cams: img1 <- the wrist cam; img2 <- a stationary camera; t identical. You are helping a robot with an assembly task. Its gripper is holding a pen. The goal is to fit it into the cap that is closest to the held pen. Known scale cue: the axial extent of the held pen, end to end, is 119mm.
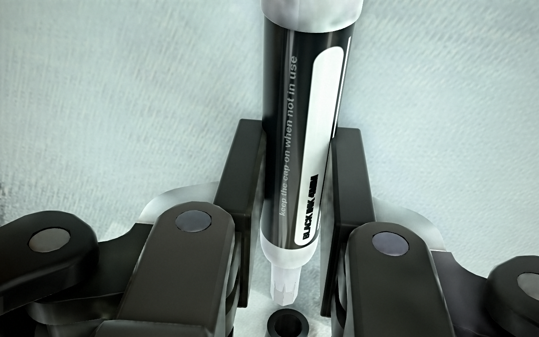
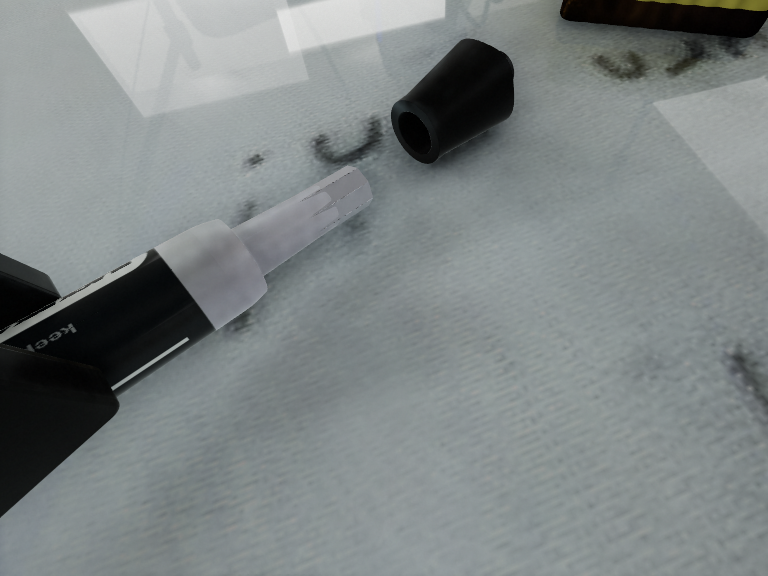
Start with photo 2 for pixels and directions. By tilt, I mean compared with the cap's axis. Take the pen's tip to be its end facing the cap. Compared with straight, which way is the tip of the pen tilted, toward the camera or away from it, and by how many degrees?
Away from the camera, 7°
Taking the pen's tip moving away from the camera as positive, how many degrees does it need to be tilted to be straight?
-7°
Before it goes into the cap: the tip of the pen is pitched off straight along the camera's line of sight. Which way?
Away from the lens
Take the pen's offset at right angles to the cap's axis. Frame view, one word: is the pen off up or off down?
down
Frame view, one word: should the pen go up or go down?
up
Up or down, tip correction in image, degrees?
Up 5°
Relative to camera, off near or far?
Near
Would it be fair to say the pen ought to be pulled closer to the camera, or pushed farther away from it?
pushed
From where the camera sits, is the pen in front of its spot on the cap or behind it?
in front
